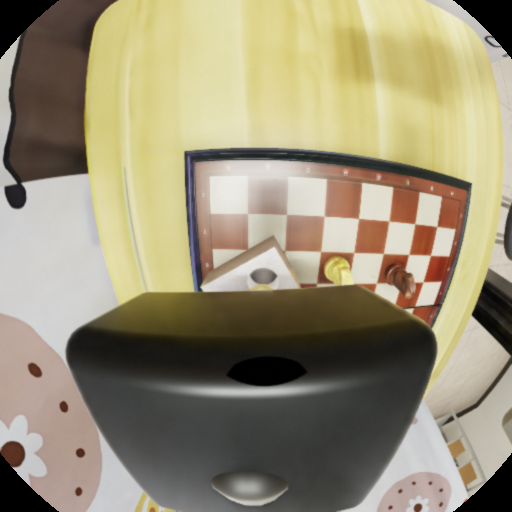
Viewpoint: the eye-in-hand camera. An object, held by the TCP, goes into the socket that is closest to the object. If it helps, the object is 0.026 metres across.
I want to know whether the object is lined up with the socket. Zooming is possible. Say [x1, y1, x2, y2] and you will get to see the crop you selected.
[210, 240, 310, 340]
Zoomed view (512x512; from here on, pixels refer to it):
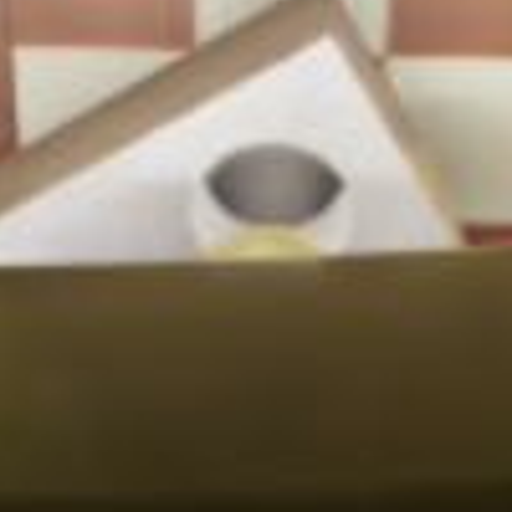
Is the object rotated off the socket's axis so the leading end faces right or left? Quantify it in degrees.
1° left
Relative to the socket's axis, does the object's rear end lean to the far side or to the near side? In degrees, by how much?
12° to the far side
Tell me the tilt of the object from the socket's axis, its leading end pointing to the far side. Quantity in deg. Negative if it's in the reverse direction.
-12
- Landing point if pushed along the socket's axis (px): (270, 247)
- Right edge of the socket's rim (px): (353, 219)
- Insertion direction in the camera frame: [0.05, -0.36, 0.93]
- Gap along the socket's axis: 11.5 mm
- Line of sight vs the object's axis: 43°
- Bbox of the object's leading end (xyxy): [190, 224, 346, 337]
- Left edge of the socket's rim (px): (191, 212)
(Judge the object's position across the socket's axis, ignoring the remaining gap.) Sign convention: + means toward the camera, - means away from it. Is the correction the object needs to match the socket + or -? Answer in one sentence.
The correction is +.
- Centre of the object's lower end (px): (268, 283)
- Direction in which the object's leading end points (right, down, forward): [0.04, -0.54, 0.84]
